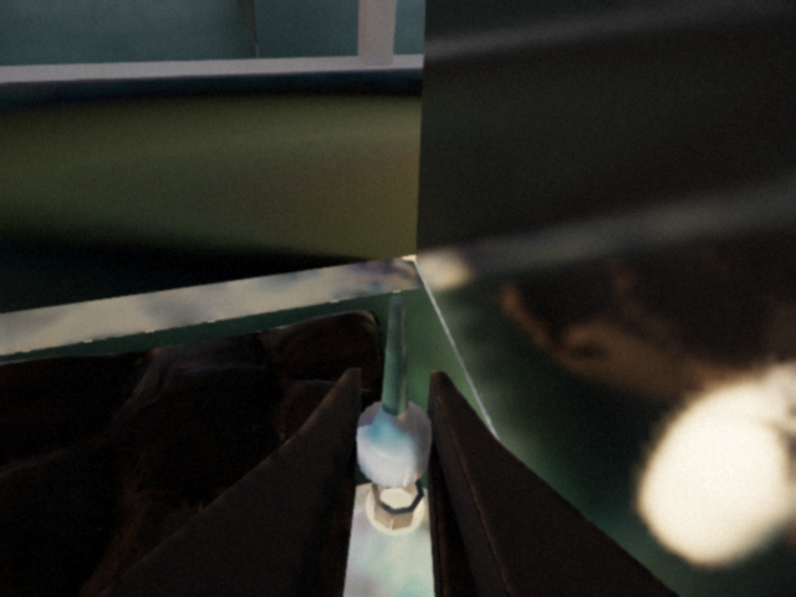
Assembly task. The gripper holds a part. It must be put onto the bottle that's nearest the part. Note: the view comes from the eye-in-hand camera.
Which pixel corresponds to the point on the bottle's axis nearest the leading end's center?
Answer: [402, 461]
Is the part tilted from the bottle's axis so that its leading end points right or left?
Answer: Right
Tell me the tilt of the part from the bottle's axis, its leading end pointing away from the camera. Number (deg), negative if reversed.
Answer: 1.0
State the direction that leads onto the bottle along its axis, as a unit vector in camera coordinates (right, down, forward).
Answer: [-0.08, 0.73, 0.67]
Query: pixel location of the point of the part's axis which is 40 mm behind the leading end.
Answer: [396, 327]
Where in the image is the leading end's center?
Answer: [393, 454]
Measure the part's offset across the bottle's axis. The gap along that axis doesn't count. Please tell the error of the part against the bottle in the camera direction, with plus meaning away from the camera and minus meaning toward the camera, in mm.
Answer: +1.5 mm
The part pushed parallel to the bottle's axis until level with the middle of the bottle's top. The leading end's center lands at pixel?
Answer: [389, 482]
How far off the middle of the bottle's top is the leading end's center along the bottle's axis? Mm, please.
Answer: 12.3 mm
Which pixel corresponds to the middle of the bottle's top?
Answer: [397, 489]
